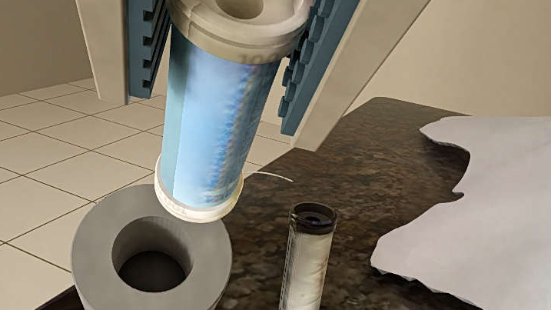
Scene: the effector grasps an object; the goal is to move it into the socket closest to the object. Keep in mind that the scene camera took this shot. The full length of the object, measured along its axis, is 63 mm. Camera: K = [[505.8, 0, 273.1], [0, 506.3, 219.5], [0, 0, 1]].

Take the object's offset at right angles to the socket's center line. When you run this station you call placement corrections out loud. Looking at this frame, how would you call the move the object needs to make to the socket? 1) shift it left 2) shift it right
1
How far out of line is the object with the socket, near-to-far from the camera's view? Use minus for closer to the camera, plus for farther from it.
+7.6 mm
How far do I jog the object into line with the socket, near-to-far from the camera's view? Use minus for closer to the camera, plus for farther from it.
-7.6 mm
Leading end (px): (197, 185)
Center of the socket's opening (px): (154, 253)
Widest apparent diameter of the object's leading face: 85 px
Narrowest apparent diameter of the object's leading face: 73 px
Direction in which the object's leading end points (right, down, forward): [-0.23, 0.40, 0.88]
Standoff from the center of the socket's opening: 3.08 cm
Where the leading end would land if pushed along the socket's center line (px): (187, 233)
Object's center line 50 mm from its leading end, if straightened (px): (230, 35)
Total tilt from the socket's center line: 0°
